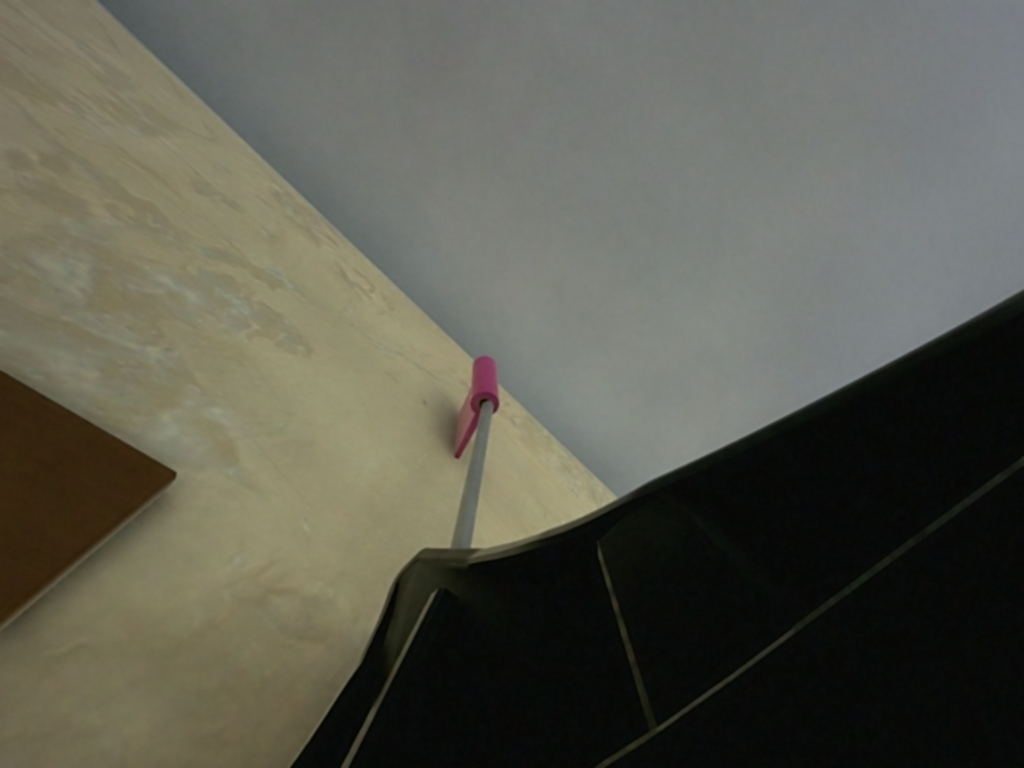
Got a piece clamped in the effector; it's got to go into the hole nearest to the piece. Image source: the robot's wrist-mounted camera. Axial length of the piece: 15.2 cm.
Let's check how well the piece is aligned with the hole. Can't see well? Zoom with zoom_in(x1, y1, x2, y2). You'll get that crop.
zoom_in(450, 360, 550, 460)
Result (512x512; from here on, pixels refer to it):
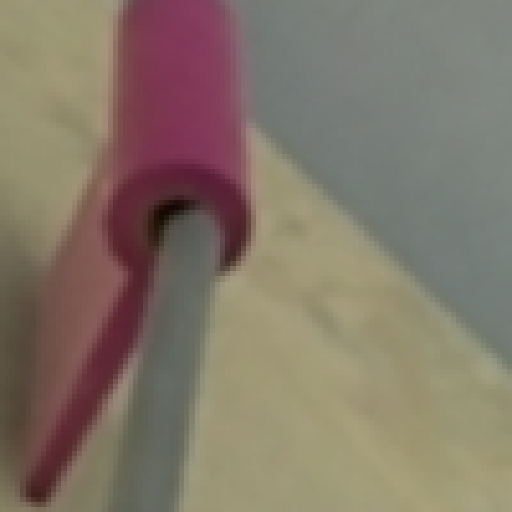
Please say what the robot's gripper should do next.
Swing the piece's rear end 5 degrees right and 6 degrees to the far side, pivoting on its leading end. Shift the piece 2.2 mm left and 3.0 mm to the far side. Then guide it straight in.
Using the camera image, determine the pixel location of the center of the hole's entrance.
(178, 227)
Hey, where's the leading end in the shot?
(197, 215)
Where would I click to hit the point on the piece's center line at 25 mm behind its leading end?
(177, 318)
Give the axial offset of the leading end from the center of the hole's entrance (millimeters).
2.4
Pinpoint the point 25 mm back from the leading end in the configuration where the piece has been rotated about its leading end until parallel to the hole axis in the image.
(201, 338)
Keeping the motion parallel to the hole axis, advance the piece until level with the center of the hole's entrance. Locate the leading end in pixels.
(197, 204)
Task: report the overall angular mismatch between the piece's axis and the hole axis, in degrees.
8
